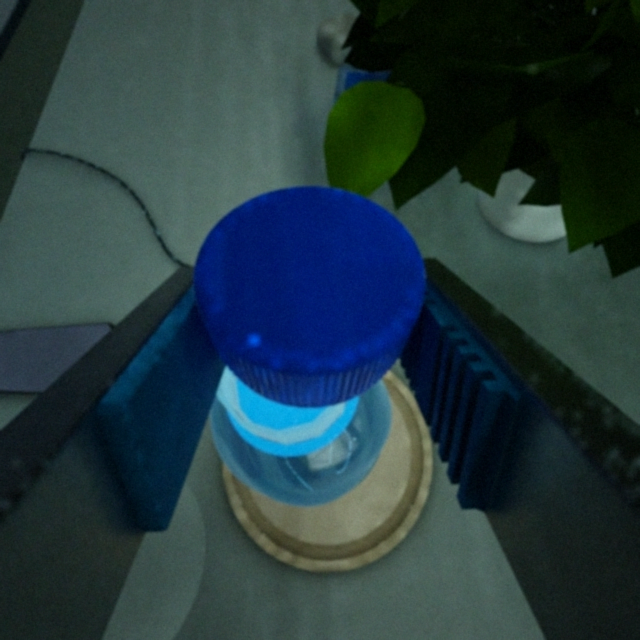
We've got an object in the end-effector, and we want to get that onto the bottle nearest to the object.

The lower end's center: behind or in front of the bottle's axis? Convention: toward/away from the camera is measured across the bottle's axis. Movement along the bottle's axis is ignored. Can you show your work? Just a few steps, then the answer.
Lower end at (310,319), bottle at (282,363)
Gap along the axis ≈ 15.4 mm
Pushed straight on, it lands at (314,344)
Its miss has a component of 8.6 px away from the viewer
Scale that way ≈ 3.62 px/mm
Offset = 8.6 / 3.62 = 2.4 mm
Answer: behind

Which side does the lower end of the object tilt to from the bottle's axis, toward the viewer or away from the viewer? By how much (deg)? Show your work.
If it were straight, the object would be seen about 26° from end-on
It's seen about 30° from end-on
Its tail end leans 30 - 26 = 4° away from the viewer, so its lower end points toward the viewer
Answer: toward, 4 deg

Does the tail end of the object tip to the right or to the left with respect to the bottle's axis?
right

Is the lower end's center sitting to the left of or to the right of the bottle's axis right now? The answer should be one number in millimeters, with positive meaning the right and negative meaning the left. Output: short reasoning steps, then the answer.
Lower end at (310,319), bottle at (282,363)
Gap along the axis ≈ 15.4 mm
Pushed straight on, it lands at (314,344)
Its miss has a component of 35.9 px to the right
Scale that way ≈ 3.87 px/mm
Offset = 35.9 / 3.87 = 9.3 mm
Answer: 9.3

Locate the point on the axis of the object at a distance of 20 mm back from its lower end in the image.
(310,262)

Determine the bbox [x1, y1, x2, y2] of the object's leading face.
[218, 250, 401, 409]

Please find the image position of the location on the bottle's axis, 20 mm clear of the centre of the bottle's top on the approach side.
(268,332)

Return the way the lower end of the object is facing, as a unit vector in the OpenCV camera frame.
[-0.02, 0.50, 0.87]

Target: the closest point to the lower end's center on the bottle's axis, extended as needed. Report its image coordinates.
(272,341)
